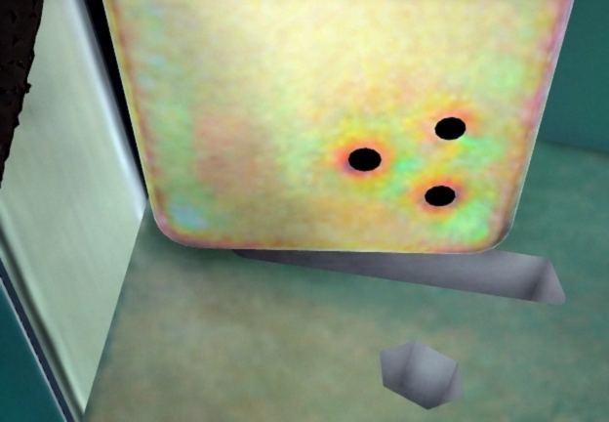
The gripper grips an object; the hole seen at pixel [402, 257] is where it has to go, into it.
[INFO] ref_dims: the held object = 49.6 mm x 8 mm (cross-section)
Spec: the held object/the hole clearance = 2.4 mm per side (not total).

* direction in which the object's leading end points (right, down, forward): [-0.05, 0.66, 0.75]
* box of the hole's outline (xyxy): [229, 207, 569, 306]
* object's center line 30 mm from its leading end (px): (337, 72)
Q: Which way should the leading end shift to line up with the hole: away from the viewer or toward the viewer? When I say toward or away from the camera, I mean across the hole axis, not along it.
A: away
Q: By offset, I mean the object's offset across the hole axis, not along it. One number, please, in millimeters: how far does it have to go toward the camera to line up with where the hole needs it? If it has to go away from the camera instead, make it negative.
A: -9.9 mm
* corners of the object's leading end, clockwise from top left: (181, 210), (486, 218), (491, 259), (173, 252)
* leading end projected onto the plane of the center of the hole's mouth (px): (324, 272)
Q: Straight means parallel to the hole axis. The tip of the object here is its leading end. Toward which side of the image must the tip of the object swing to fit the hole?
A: Left
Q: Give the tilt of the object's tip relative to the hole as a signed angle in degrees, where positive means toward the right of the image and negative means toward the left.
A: +8°
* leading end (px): (334, 234)
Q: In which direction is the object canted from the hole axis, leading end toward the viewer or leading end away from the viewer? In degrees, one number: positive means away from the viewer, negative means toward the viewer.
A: 18
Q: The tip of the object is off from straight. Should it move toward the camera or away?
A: toward
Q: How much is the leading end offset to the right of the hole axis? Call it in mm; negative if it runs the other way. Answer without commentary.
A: -10.9
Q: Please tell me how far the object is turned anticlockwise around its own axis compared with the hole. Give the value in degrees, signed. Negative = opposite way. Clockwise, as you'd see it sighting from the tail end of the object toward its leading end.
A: -1
